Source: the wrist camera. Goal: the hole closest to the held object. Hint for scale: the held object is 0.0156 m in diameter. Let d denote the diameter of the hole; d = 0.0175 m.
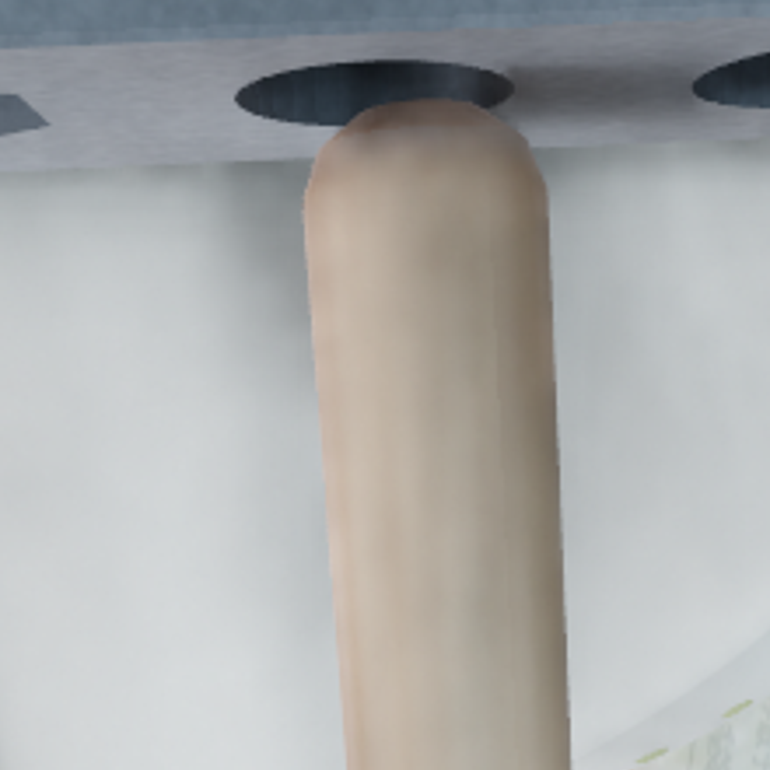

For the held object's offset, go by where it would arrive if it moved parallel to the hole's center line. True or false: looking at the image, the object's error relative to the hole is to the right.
True
